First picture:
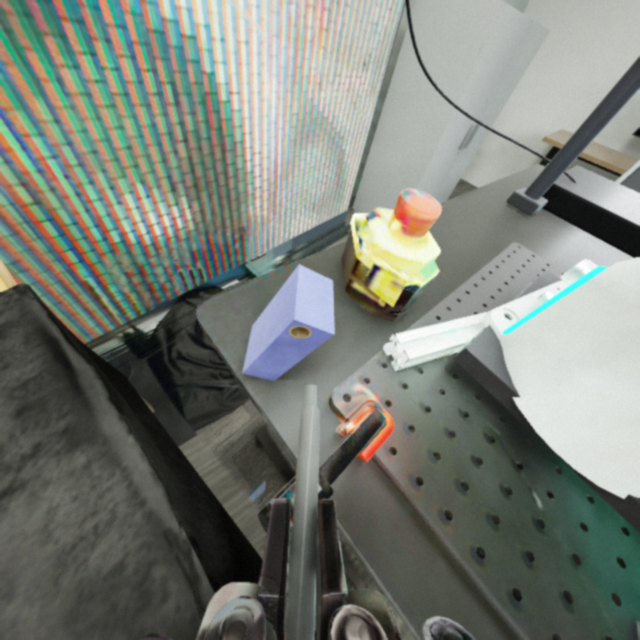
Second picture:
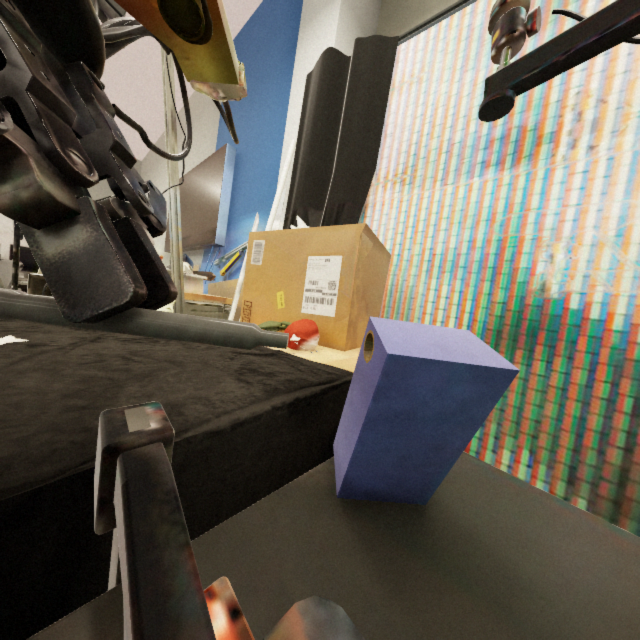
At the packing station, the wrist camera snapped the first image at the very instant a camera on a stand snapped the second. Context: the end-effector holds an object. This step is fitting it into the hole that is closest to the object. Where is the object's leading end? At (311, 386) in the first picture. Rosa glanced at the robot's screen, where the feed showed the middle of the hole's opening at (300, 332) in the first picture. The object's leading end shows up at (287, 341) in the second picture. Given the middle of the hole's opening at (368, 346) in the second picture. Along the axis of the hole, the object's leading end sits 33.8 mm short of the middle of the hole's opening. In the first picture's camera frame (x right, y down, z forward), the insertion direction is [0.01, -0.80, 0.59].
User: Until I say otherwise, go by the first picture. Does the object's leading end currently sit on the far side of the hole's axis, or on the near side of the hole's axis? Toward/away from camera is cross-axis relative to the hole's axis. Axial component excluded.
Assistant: Far side

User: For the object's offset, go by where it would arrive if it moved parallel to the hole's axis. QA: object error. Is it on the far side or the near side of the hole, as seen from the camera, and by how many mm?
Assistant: Far side, 1.8 mm

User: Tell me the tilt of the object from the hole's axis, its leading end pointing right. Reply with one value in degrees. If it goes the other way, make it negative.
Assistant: 1

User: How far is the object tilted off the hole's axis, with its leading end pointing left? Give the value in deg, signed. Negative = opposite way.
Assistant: -1

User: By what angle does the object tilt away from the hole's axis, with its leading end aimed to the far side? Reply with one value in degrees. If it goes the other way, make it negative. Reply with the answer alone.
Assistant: 0
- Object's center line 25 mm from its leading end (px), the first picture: (309, 436)
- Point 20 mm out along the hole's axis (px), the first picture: (298, 361)
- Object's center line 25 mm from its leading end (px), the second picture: (220, 332)
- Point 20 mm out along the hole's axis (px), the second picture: (322, 340)
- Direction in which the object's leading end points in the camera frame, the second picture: [0.99, 0.14, 0.06]
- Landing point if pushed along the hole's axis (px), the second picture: (374, 352)
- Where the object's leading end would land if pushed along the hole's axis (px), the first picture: (313, 334)

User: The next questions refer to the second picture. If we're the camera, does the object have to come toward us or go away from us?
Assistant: away from us
